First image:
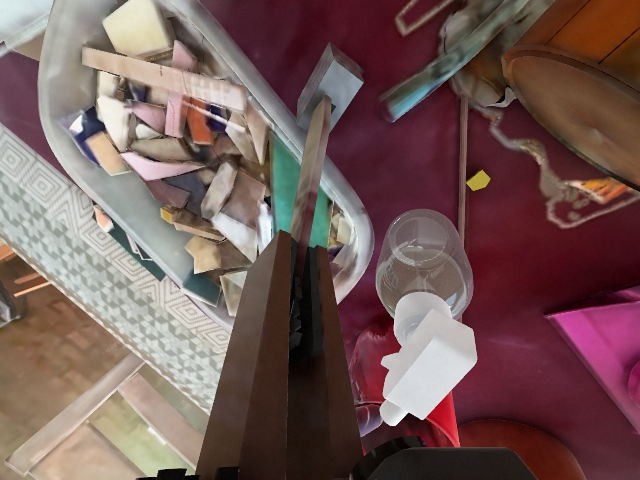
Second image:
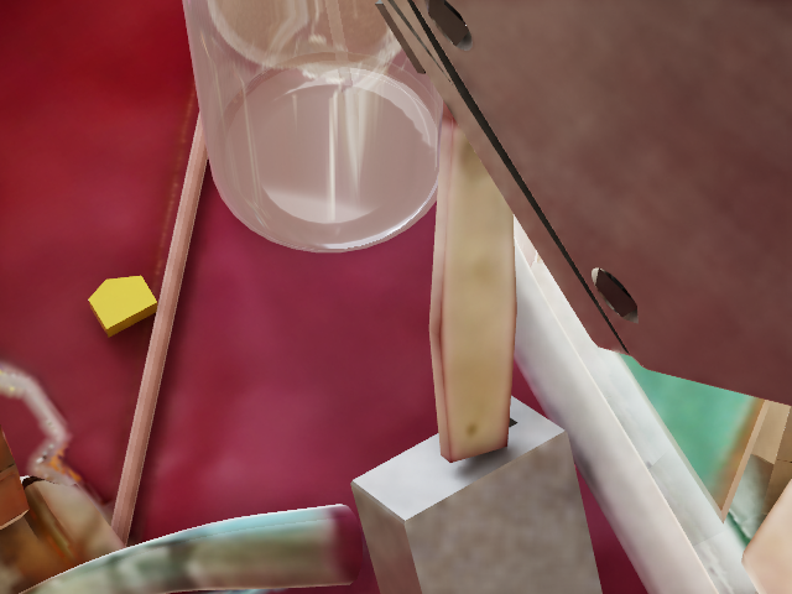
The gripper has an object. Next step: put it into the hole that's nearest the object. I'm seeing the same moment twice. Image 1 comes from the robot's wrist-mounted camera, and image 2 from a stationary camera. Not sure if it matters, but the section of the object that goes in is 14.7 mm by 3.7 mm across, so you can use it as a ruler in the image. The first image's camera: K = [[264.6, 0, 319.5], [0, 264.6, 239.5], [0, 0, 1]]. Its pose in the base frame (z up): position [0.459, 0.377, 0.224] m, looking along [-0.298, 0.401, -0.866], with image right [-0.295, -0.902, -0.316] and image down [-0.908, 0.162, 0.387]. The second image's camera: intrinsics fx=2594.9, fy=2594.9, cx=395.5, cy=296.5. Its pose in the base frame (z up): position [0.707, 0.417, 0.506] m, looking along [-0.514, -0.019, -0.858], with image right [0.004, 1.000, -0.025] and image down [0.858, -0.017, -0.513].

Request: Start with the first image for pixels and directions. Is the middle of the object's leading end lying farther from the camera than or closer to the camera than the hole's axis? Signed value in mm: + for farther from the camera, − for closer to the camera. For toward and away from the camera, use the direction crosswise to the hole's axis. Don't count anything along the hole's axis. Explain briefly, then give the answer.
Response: The first image: leading end at (321, 105), hole at (325, 116)
The second image: leading end at (473, 452), hole at (479, 436)
Let g be the gap along the axis, d the offset away from the first image's camera, and s the offset to the right in the first image
s ≈ -1.2 mm
In the first image it looks -5.7 mm out along the axis: 0.37 g + 0.93 d + 0.01 s = -5.7
In the second image it looks -2.6 mm out along the axis: 0.83 g + 0.51 d + 0.23 s = -2.6
Solving: g = 1.3 mm, d = -6.6 mm
=> -6.6
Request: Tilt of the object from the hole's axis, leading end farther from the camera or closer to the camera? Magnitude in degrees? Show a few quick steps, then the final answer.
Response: Leading end at (321, 105)
50 mm back along its center line: (310, 171)
If it were straight, that would be at (326, 151)
The difference has a component of 19.7 px farther from the camera
At about 2.15 px/mm, that's 19.7 / 2.15 = 9.2 mm
Its tail end leans asin(9.2 / 50) = 11° that way, so its leading end points closer to the camera
=> 11° closer
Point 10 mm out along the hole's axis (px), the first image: (326, 124)
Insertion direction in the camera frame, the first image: [-0.03, -0.72, 0.69]
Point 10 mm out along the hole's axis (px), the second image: (468, 393)
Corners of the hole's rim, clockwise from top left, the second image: (440, 450), (505, 414), (518, 422), (452, 459)
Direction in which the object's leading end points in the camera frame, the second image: [0.00, 0.92, 0.40]
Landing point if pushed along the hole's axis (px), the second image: (475, 457)
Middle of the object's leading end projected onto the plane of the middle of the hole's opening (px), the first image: (321, 104)
